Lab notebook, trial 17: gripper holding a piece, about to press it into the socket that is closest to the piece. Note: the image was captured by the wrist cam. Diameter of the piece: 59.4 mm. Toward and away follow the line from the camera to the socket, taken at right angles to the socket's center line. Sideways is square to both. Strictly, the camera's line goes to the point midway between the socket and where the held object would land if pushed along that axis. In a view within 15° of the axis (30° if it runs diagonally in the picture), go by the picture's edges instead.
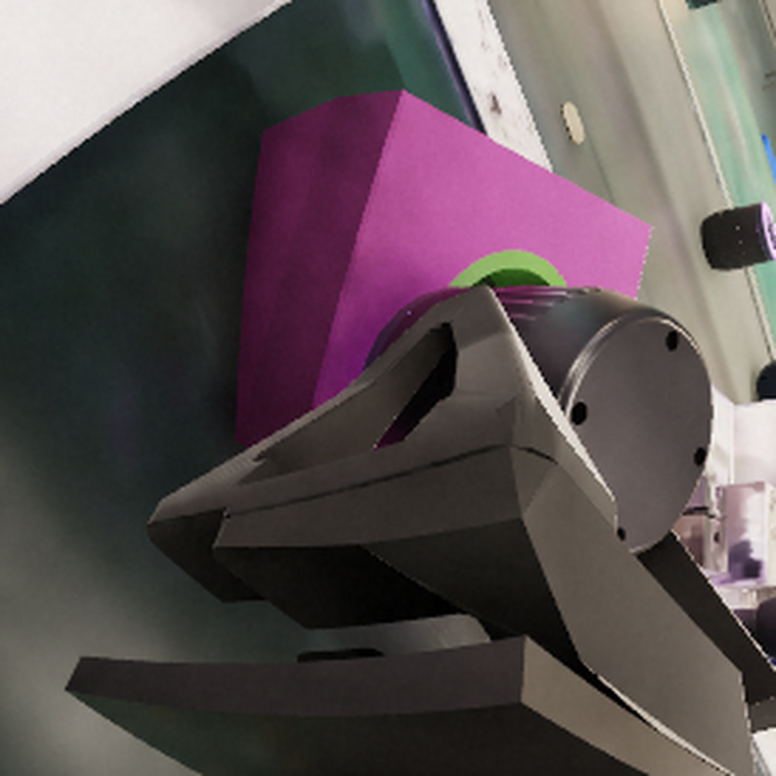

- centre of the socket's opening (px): (505, 366)
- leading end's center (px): (452, 395)
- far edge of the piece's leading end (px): (529, 417)
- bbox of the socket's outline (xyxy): [427, 268, 569, 460]
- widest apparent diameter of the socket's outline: 197 px
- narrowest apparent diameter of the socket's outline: 135 px
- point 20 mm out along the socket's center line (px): (556, 381)
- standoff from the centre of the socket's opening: 9.3 mm
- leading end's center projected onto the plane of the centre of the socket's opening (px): (429, 386)

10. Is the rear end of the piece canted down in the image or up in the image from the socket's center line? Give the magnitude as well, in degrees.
up, 4 degrees

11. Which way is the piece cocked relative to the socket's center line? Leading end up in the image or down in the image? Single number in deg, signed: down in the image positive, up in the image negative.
4

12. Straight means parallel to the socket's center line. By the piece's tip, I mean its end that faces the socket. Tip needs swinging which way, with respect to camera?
Toward the camera.

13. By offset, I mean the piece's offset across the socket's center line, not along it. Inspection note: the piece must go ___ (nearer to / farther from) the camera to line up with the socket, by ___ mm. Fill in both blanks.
Farther from, 26.3 mm

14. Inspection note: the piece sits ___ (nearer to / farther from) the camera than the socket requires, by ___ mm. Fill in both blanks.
Nearer to, 26.3 mm
